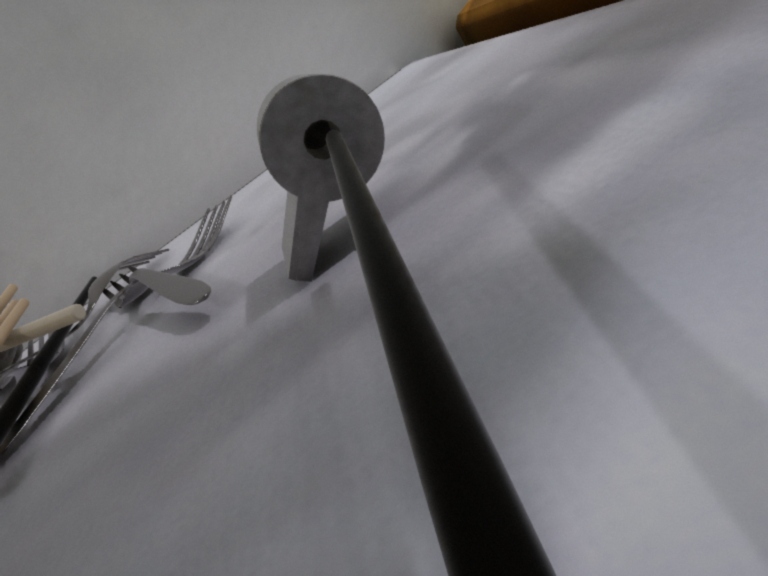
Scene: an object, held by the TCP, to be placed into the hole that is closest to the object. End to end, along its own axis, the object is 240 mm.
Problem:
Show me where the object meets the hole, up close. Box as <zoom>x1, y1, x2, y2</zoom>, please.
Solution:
<zoom>270, 70, 380, 180</zoom>
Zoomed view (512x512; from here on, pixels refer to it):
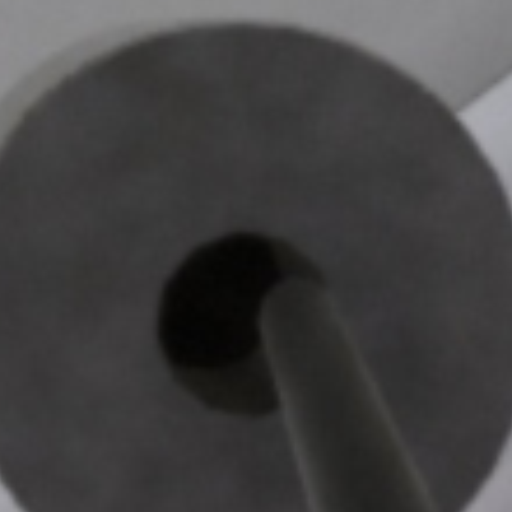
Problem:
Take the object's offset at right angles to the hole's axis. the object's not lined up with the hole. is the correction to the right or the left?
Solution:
to the left
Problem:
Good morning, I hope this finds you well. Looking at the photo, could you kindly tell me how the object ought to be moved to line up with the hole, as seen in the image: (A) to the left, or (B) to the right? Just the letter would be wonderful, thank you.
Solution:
A
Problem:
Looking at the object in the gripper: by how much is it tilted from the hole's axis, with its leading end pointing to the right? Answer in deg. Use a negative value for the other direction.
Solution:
3
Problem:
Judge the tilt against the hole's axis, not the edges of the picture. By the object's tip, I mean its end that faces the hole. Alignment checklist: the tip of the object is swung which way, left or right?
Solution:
right
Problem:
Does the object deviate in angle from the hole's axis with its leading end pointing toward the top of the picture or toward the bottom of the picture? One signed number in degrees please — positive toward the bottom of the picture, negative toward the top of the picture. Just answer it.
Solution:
-7
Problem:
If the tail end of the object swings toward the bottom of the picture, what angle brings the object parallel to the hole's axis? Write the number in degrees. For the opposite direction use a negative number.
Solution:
-7
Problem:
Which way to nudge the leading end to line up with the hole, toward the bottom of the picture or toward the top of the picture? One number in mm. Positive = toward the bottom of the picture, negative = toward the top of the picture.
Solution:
1
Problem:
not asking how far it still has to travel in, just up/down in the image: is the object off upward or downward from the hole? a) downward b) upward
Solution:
b
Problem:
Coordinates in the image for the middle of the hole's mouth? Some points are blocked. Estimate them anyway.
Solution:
(247,325)
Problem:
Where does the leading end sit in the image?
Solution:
(296,315)
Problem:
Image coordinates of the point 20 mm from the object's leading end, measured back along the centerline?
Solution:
(327,393)
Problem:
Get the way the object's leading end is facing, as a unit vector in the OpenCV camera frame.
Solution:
[-0.14, -0.40, 0.90]
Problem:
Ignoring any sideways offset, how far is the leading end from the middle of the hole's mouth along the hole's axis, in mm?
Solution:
Unclear from nearly end-on: roughly 0 to 14 mm. A look from the side would settle it.
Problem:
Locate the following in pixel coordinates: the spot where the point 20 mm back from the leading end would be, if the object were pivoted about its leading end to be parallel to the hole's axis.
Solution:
(344,348)
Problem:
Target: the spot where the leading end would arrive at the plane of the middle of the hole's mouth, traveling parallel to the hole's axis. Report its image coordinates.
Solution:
(277,301)
